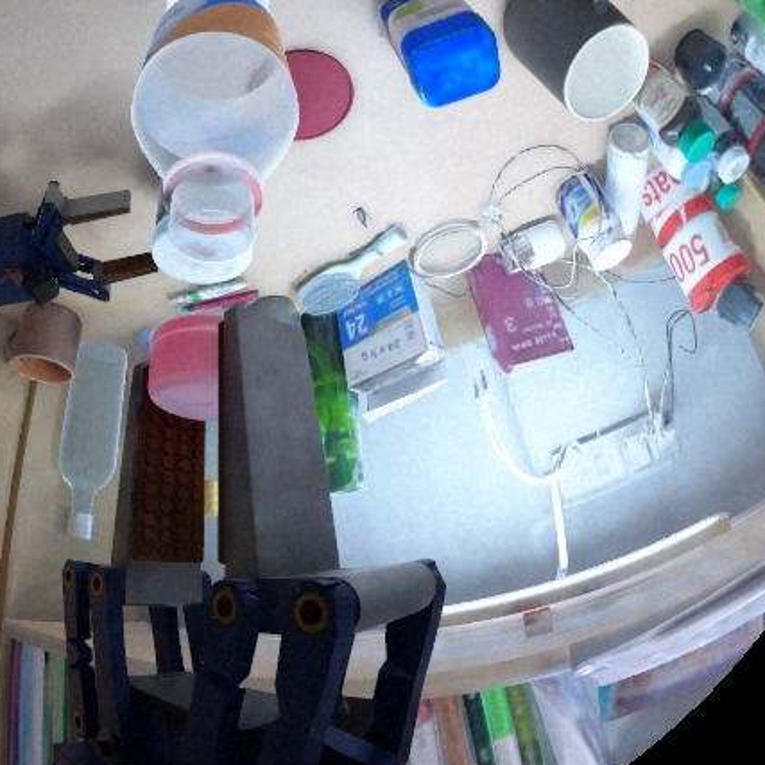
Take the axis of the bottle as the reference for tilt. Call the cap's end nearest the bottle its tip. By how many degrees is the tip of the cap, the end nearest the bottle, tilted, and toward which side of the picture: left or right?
3° to the right

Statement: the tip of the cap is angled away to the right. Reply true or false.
true

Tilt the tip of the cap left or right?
Left

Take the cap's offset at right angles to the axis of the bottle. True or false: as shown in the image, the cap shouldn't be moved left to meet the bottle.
False

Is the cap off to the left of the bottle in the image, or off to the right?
It's off to the right.

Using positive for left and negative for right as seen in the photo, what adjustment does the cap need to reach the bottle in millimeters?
+1 mm

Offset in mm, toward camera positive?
-4 mm
